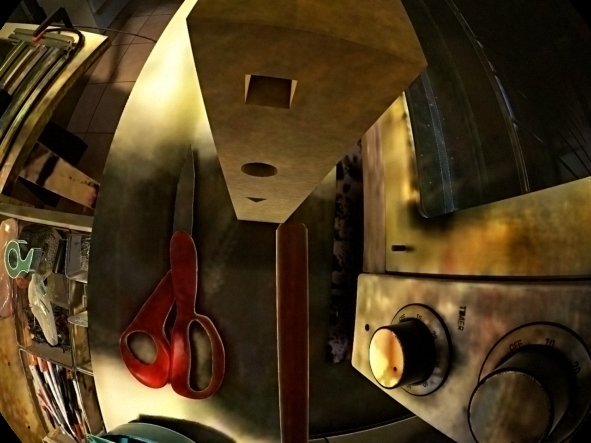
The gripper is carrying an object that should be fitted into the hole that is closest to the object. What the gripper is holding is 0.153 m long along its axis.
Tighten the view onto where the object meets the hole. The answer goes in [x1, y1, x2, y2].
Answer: [160, 140, 430, 410]
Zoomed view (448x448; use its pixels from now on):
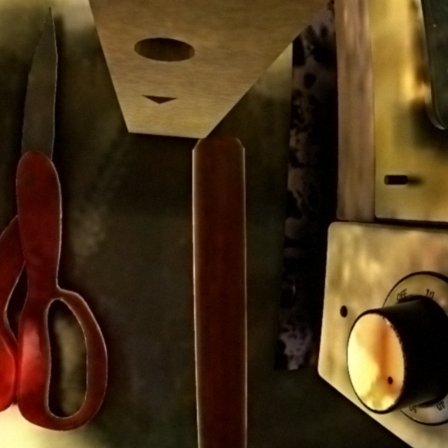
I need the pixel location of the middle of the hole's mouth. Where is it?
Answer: (164, 50)
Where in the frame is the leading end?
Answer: (218, 139)
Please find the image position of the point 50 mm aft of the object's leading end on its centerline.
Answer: (221, 414)
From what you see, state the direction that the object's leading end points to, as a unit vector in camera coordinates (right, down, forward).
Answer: [-0.01, -0.98, 0.19]
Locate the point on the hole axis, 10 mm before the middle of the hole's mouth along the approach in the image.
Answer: (159, 100)
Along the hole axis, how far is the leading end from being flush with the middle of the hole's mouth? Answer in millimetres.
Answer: 17.2 mm
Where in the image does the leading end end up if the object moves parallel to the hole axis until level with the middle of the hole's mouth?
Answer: (224, 46)
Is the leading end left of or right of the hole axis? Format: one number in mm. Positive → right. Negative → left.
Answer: 11.1
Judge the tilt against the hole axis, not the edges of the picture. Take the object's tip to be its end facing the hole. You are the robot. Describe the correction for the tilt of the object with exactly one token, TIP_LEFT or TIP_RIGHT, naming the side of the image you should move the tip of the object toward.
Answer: TIP_RIGHT
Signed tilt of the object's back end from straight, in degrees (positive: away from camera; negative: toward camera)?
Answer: -2°
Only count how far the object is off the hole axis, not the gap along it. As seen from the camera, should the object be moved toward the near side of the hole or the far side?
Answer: far
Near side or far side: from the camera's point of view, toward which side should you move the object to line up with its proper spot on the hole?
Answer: Far side
